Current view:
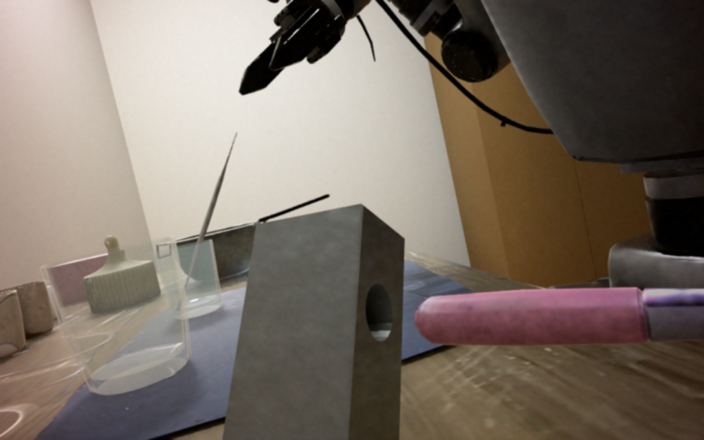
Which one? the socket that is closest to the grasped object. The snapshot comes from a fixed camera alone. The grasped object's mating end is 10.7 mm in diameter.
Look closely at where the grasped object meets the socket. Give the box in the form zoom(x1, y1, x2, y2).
zoom(290, 70, 650, 430)
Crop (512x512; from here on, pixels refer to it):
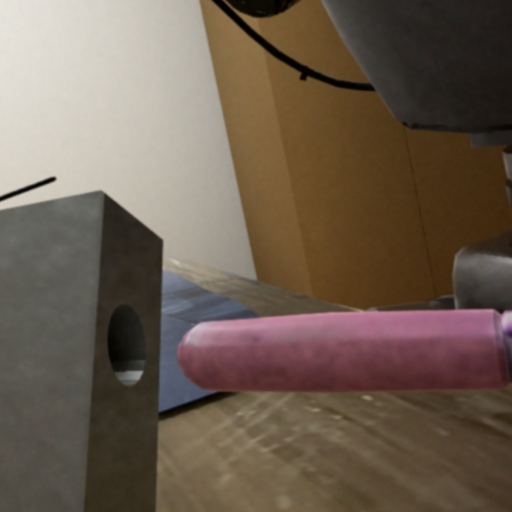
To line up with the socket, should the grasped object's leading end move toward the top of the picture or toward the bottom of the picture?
up
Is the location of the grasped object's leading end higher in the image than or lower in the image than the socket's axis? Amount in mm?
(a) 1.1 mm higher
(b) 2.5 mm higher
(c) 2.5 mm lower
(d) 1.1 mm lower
c
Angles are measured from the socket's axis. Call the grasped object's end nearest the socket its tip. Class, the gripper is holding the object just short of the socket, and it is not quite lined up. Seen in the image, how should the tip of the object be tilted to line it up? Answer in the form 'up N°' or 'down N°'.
down 2°
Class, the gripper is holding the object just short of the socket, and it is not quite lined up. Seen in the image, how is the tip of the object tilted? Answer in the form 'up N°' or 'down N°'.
up 2°
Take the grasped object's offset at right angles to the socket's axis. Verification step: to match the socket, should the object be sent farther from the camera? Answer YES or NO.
YES
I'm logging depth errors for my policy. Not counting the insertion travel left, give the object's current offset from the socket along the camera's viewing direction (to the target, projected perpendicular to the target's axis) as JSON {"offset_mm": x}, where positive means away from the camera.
{"offset_mm": -6.6}
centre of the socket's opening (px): [127, 344]
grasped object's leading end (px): [182, 356]
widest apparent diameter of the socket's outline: 82 px
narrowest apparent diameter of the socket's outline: 38 px
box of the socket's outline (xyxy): [107, 304, 145, 386]
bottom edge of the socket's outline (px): [130, 386]
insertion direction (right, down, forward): [-0.86, 0.15, 0.49]
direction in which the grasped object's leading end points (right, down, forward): [-0.86, 0.12, 0.50]
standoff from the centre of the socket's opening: 13.1 mm
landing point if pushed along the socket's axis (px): [109, 361]
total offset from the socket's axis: 7.1 mm
